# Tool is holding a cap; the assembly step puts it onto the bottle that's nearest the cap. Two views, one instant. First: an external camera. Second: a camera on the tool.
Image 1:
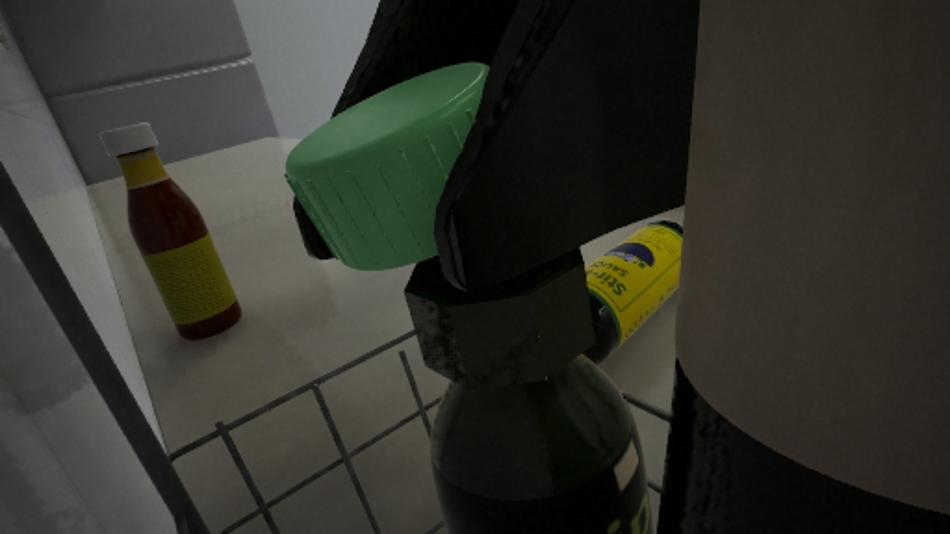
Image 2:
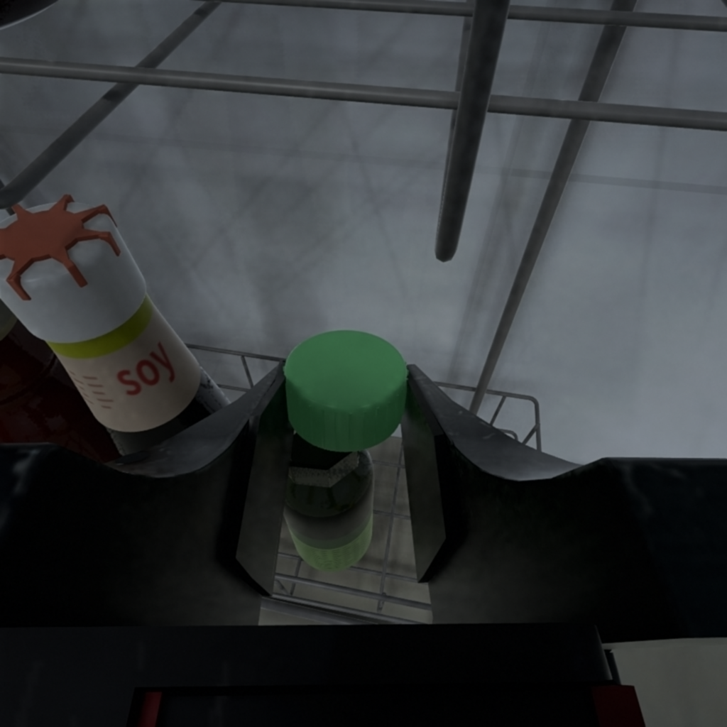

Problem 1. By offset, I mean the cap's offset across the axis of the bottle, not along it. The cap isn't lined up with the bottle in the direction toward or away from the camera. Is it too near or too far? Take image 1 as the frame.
Too far

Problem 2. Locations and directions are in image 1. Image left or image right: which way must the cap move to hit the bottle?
Image right

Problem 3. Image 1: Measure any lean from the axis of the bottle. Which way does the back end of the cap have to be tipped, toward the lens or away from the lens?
Away from the lens

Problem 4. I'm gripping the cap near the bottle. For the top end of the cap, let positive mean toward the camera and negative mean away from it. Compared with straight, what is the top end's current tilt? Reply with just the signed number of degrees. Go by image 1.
7

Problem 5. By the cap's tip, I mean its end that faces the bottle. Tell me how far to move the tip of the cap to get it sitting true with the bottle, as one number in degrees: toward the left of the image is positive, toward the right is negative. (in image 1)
12°

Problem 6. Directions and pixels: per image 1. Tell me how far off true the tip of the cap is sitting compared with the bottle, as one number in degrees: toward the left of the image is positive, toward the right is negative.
-12°
